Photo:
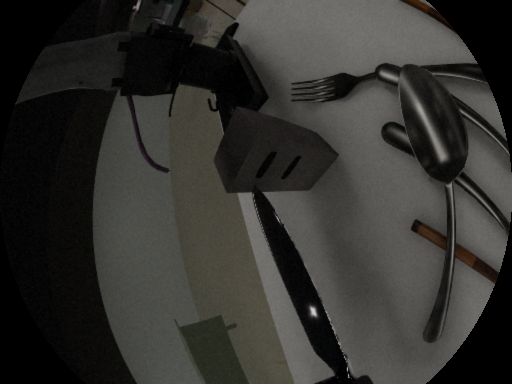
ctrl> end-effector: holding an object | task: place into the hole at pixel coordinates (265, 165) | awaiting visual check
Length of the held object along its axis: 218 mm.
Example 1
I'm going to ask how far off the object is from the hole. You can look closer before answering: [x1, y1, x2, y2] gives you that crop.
[160, 110, 340, 290]
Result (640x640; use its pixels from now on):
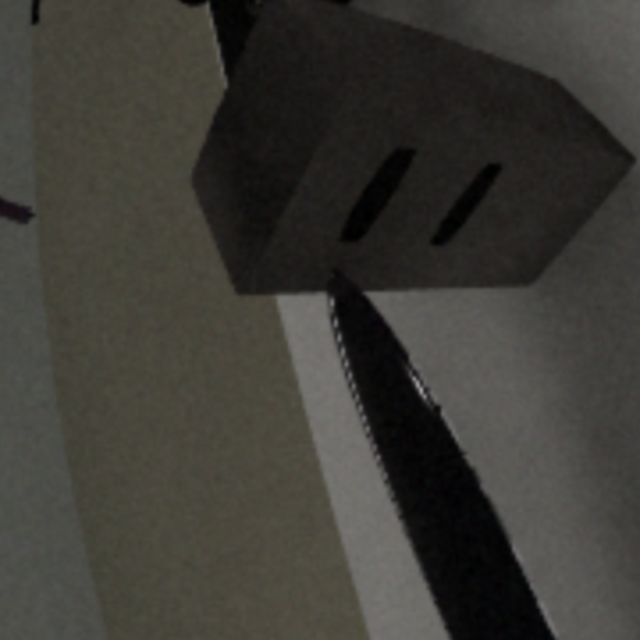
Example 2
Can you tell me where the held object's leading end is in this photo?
(331, 272)
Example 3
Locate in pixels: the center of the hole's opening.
(375, 197)
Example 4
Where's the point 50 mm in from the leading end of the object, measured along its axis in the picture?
(461, 549)
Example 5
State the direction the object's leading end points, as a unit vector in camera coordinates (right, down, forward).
[-0.35, -0.74, 0.57]
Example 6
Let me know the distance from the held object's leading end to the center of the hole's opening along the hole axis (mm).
5.2 mm
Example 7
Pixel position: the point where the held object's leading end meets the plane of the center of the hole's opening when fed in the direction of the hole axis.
(319, 250)
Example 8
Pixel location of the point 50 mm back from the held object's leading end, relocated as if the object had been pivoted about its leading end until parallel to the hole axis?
(479, 543)
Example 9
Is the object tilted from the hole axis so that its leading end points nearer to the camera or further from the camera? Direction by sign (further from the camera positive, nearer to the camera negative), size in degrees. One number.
4
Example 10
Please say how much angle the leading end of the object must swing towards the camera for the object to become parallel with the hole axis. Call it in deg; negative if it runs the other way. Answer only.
4
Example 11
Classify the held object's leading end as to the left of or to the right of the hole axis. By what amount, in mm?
left, 12.7 mm
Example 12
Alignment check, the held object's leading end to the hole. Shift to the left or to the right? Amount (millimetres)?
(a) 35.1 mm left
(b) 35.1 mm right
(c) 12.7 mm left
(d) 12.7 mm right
d
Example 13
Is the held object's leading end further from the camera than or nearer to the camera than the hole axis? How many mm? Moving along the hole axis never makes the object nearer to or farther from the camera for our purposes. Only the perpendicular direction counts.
further, 4.8 mm
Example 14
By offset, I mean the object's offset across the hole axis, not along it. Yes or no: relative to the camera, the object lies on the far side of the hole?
Yes
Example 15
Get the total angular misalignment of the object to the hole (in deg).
5 degrees
